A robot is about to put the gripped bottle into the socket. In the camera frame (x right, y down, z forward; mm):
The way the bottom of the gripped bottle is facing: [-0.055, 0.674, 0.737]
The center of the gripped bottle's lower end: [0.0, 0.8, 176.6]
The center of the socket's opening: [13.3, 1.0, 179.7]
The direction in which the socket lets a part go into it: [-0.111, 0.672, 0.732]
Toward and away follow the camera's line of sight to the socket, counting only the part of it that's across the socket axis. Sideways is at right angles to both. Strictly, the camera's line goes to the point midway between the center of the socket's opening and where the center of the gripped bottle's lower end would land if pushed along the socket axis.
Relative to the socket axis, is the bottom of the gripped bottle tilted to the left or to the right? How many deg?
right, 3.1°
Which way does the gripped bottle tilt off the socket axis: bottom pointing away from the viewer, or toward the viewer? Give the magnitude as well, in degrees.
away, 0.6°
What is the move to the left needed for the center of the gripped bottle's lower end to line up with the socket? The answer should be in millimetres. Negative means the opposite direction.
-12.9
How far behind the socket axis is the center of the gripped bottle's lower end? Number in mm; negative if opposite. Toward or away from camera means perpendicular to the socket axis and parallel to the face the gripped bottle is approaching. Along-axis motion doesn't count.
-4.3
